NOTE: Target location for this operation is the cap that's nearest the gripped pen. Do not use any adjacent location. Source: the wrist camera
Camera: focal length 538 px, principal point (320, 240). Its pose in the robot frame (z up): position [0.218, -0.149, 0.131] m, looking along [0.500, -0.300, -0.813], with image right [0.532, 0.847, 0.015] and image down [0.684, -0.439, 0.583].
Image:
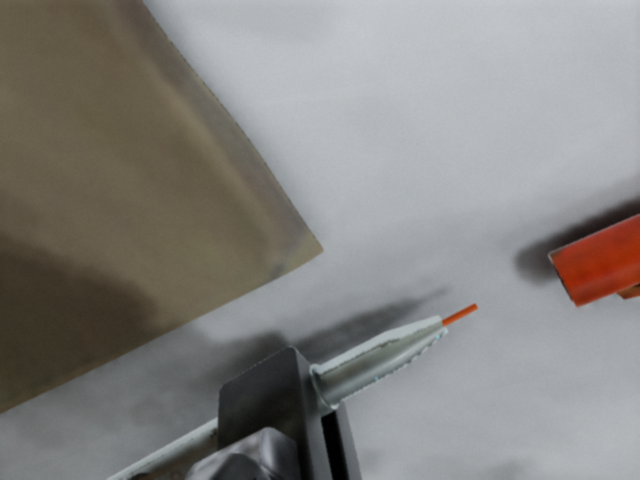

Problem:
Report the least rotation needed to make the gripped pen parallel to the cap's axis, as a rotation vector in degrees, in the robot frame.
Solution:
[7, 0, -1]

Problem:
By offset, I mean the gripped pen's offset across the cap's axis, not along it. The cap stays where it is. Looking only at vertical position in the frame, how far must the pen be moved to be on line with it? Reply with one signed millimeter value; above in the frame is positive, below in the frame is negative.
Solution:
-1.9 mm

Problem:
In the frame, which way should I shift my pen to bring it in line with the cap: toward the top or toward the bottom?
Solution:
bottom

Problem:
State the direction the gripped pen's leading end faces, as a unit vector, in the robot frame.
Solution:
[-0.01, 0.99, -0.10]

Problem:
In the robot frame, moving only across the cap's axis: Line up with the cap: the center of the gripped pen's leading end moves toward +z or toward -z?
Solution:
-z

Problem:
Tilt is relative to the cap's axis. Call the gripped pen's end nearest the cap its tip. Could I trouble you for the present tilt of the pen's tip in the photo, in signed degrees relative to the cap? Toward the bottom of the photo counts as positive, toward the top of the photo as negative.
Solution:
-5°

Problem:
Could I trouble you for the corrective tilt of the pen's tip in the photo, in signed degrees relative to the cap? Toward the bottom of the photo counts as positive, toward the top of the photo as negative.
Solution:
+5°

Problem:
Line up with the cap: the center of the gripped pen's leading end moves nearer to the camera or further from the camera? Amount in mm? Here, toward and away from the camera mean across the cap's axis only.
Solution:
Unclear from this view: probably between 9.0 mm nearer and 14.0 mm further. A closer look or another angle would help.

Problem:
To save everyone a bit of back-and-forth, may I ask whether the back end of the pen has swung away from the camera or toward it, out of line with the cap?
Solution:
Toward

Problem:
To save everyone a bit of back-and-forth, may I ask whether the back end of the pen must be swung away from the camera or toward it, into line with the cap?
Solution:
Away
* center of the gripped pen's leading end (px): (476, 305)
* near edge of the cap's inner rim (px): (562, 280)
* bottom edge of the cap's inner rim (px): (572, 302)
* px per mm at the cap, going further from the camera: 0.2
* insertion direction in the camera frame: [0.85, -0.43, -0.31]
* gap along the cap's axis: 17.3 mm
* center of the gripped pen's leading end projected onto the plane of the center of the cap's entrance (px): (557, 271)
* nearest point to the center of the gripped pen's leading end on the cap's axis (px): (482, 313)
